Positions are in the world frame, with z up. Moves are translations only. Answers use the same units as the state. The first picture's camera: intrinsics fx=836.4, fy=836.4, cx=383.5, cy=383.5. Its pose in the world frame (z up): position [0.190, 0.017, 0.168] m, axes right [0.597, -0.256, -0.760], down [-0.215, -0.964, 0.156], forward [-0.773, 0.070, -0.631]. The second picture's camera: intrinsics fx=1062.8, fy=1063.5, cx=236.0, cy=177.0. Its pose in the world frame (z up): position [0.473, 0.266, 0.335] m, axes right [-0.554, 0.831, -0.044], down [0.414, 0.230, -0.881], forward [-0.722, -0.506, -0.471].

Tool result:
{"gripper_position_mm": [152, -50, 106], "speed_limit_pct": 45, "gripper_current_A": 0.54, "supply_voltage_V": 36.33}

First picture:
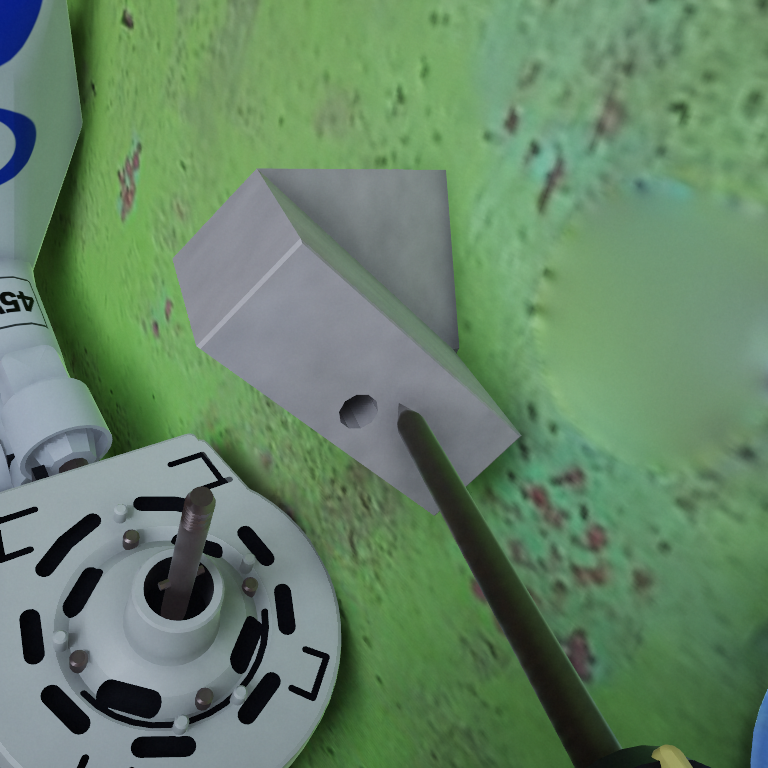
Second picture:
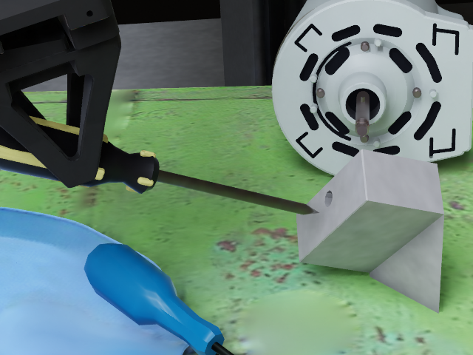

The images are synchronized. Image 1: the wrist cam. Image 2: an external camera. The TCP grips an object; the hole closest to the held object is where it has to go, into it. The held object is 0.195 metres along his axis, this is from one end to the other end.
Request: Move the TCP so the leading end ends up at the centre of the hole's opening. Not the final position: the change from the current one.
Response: [-8, 1, 5]
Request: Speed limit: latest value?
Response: 45%
